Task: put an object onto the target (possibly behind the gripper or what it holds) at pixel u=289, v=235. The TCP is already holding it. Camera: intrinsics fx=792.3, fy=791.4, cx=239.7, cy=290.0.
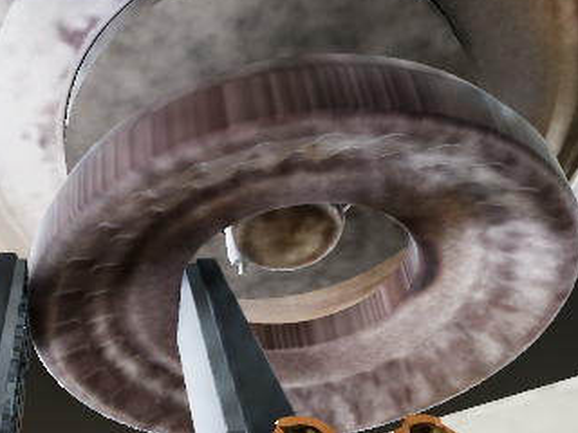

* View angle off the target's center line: 45°
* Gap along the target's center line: 0.0101 m
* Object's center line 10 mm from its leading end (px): (301,291)
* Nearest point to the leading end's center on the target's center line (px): (295,264)
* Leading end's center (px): (294,257)
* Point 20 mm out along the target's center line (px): (302,295)
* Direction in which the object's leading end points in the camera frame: [-0.11, -0.80, 0.59]
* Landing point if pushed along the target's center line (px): (288,228)
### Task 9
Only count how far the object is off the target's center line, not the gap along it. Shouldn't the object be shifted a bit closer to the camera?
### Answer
No
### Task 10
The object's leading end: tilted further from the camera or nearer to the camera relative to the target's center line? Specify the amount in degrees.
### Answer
5° nearer
